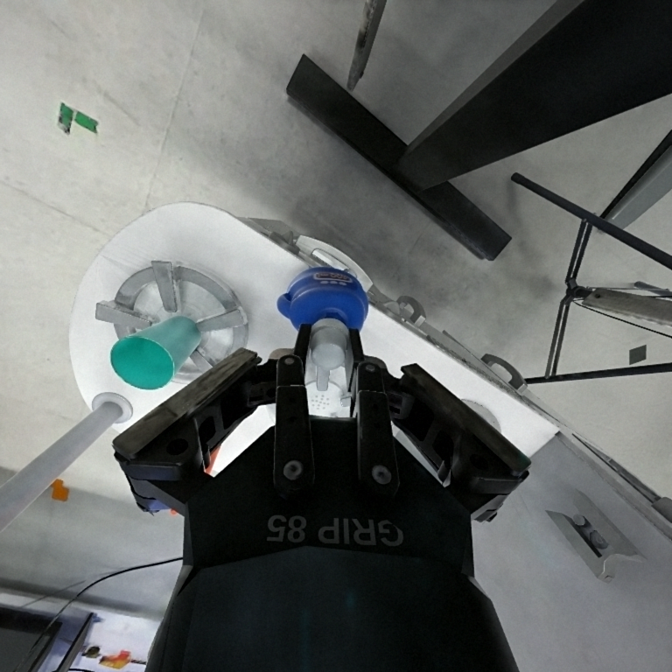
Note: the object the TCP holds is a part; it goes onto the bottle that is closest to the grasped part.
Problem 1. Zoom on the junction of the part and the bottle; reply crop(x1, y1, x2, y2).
crop(270, 280, 370, 380)
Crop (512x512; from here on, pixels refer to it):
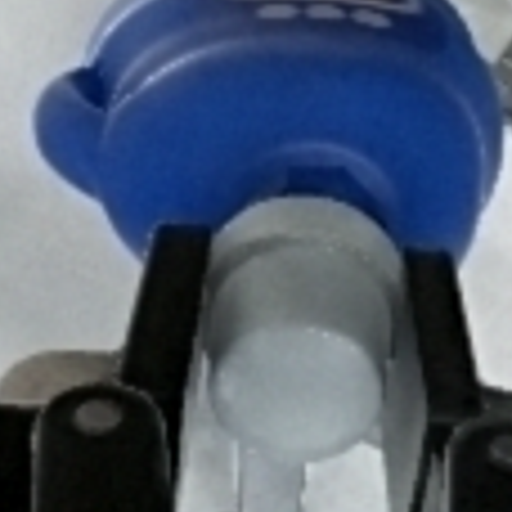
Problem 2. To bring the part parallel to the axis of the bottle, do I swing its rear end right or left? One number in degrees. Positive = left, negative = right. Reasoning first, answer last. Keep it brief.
Leading end at (303, 283)
20 mm back along its center line: (296, 379)
If it were straight, that would be at (308, 352)
The difference has a component of 14.3 px left
At about 9.08 px/mm, that's 14.3 / 9.08 = 1.6 mm
Its rear end leans asin(1.6 / 20) = 5° that way, so its leading end points right
Final answer: -5
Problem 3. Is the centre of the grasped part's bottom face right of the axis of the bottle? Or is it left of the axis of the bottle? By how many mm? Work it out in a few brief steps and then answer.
Leading end at (303, 283), bottle at (315, 254)
Gap along the axis ≈ 9.1 mm
Pushed straight on, it lands at (301, 257)
Its miss has a component of 14.7 px left
Scale that way ≈ 7.76 px/mm
Offset = 14.7 / 7.76 = 1.9 mm
Final answer: left, 1.9 mm
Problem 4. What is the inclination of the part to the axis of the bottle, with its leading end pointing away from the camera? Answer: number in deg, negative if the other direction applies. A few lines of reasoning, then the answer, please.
If it were straight, the part would be seen about 22° from end-on
It's seen about 32° from end-on
Its rear end leans 32 - 22 = 10° away from the camera, so its leading end points toward the camera
Final answer: -10
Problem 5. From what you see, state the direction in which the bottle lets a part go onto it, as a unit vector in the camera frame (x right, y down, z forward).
[-0.05, -0.38, 0.92]
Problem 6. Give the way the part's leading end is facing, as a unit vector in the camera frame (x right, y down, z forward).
[0.02, -0.53, 0.85]
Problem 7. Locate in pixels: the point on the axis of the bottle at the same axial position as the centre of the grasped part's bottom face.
(318, 281)
